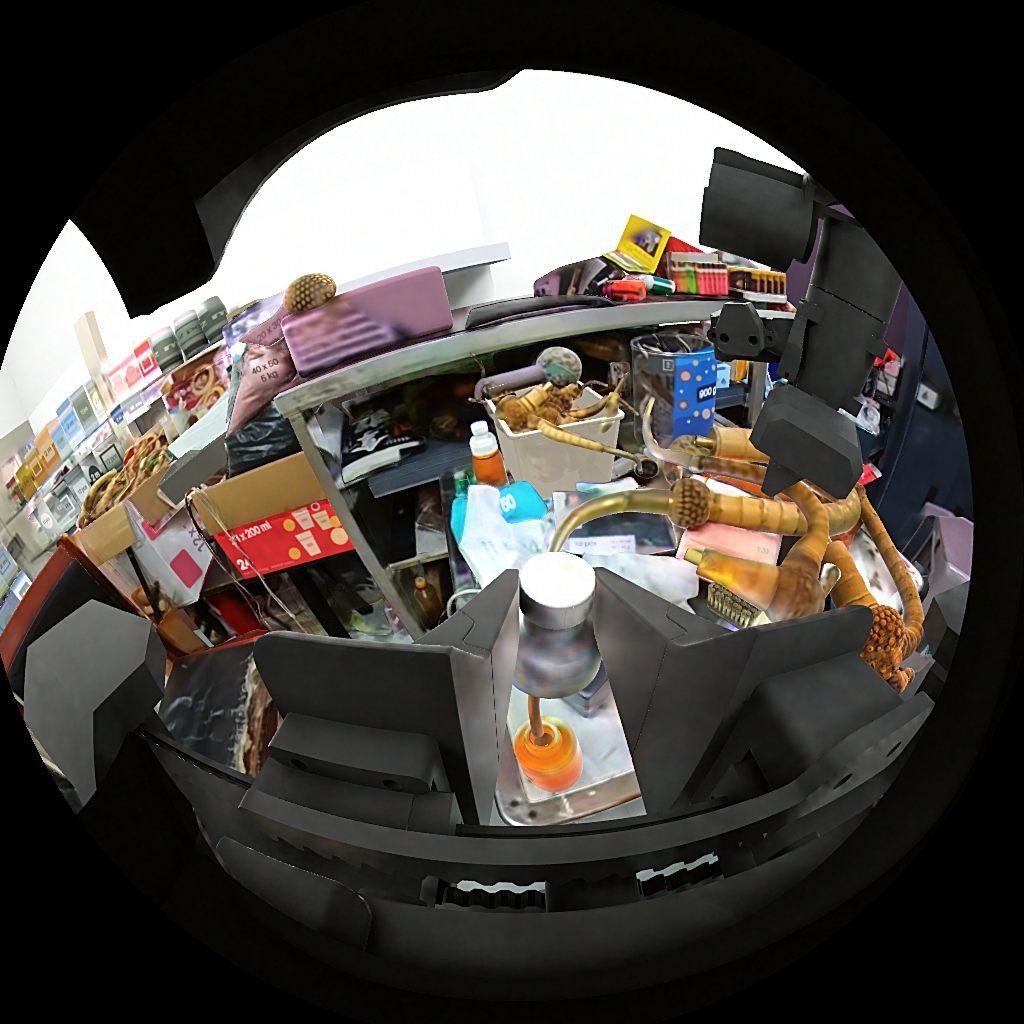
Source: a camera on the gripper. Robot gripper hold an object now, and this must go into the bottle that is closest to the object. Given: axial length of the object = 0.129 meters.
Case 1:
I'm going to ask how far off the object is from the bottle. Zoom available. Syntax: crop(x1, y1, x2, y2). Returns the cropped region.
crop(480, 690, 580, 790)
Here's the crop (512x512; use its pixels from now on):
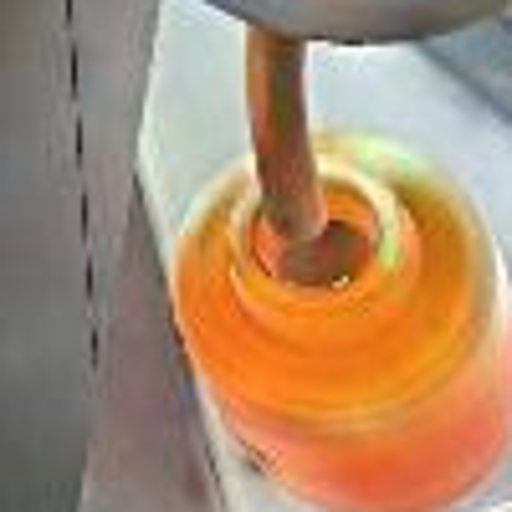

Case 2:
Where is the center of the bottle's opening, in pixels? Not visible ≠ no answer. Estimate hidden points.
x=314, y=230

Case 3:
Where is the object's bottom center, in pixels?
x=294, y=219

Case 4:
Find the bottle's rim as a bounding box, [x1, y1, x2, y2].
[252, 175, 377, 287]

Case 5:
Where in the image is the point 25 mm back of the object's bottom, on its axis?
x=303, y=136

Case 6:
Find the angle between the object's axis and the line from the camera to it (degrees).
20

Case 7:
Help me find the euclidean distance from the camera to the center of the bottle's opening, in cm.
23.1 cm

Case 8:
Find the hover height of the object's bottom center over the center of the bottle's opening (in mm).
14.5

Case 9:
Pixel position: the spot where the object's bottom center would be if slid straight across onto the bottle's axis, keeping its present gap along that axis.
x=300, y=194

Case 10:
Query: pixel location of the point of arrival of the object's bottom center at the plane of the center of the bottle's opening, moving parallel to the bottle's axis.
x=309, y=253

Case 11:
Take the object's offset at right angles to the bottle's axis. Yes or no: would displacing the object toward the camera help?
No

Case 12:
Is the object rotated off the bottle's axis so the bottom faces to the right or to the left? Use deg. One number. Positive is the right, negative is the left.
-9

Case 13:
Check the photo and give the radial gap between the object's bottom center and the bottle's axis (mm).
3.0
